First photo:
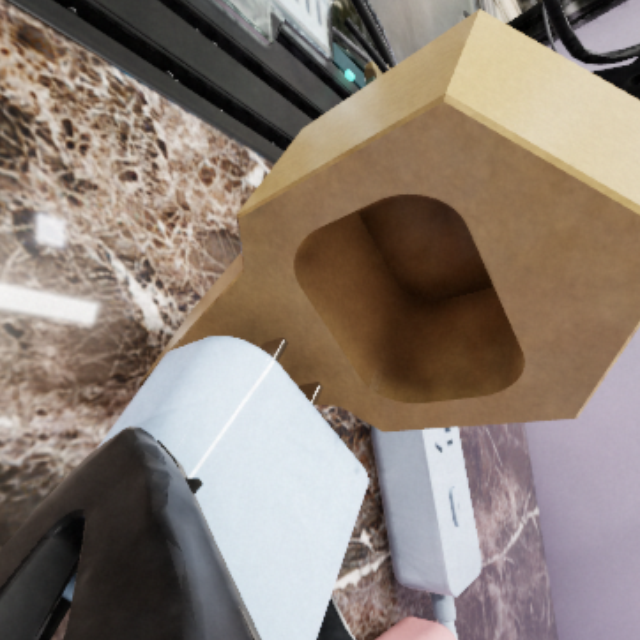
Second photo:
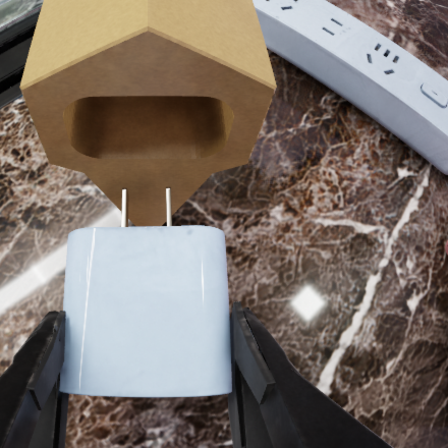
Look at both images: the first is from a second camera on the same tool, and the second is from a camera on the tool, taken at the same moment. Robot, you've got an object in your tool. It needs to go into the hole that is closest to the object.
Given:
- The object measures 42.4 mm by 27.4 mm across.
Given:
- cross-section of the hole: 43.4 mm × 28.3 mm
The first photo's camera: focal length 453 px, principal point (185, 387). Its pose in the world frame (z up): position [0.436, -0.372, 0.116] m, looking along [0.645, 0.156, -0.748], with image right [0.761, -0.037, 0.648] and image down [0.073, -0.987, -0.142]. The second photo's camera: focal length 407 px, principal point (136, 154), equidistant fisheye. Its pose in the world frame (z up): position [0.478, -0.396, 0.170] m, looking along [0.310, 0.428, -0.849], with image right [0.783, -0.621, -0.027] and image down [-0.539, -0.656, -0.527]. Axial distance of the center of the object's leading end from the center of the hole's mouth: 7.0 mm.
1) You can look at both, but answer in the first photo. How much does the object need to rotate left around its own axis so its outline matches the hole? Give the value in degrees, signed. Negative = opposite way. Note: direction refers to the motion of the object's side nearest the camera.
-3
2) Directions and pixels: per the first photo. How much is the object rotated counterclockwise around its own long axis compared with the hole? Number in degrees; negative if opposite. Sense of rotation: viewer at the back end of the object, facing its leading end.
3
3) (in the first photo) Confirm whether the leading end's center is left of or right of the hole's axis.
Left
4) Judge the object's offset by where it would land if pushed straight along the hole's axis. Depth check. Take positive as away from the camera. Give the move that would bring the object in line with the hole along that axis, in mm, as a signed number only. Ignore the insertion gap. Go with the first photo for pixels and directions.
-14
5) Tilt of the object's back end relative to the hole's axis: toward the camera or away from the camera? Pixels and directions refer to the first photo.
Away
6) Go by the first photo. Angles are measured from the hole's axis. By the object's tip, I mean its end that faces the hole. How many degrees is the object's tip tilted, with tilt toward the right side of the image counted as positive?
2°
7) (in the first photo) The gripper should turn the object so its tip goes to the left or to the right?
So the tip goes to the left.
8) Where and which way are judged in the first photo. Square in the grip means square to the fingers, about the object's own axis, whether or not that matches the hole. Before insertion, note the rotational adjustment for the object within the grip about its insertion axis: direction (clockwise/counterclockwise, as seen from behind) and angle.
Clockwise, 4°
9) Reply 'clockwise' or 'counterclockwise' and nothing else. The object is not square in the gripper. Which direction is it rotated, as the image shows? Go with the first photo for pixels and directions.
counterclockwise
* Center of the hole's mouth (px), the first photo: (404, 317)
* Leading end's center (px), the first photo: (293, 364)
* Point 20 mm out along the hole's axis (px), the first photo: (378, 400)
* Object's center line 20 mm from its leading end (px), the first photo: (253, 441)
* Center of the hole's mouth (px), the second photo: (148, 130)
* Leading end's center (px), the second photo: (146, 190)
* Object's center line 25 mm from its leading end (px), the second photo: (146, 273)
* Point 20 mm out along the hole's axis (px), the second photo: (148, 200)
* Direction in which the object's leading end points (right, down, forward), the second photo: [0.01, -0.87, 0.49]
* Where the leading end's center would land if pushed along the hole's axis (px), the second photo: (147, 170)
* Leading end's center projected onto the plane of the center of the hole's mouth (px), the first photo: (304, 341)
